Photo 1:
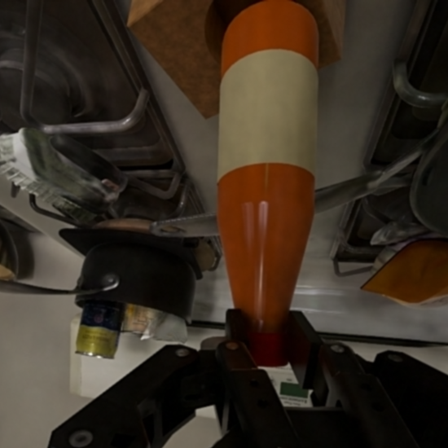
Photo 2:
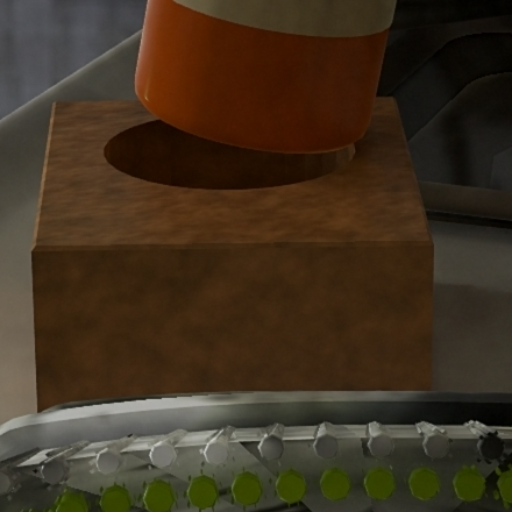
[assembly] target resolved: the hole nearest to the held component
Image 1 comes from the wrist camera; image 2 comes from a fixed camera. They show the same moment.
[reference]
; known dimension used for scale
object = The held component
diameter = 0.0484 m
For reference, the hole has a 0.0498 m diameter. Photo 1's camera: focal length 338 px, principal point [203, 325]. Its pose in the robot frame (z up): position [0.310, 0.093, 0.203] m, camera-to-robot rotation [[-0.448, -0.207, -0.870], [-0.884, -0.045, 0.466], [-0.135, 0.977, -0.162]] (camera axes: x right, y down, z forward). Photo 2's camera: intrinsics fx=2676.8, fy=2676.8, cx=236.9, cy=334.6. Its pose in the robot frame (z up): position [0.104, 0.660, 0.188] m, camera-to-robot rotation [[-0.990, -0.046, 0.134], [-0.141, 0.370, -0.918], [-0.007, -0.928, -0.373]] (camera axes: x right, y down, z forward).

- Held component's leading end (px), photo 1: [269, 40]
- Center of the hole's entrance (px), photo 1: [252, 34]
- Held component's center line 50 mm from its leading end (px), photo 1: [266, 137]
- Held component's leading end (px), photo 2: [249, 117]
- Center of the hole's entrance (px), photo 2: [229, 149]
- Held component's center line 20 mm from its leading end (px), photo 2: [266, 22]
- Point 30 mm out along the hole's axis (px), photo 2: [227, 2]
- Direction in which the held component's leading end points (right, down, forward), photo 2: [-0.17, 0.91, 0.37]
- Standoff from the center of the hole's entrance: 4 mm
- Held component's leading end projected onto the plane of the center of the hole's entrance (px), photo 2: [249, 136]
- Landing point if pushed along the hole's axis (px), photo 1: [270, 34]
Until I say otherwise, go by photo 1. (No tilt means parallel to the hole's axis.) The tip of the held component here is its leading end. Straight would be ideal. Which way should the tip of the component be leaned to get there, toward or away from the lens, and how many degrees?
Away from the lens, 9°
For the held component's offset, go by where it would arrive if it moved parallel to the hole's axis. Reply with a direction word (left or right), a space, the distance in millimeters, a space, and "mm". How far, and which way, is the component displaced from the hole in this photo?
right 9 mm
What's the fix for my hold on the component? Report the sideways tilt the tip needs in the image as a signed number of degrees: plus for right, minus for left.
6°
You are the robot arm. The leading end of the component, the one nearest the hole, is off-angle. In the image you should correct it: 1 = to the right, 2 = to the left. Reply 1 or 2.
1
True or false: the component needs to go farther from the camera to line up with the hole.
True
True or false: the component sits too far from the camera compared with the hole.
False
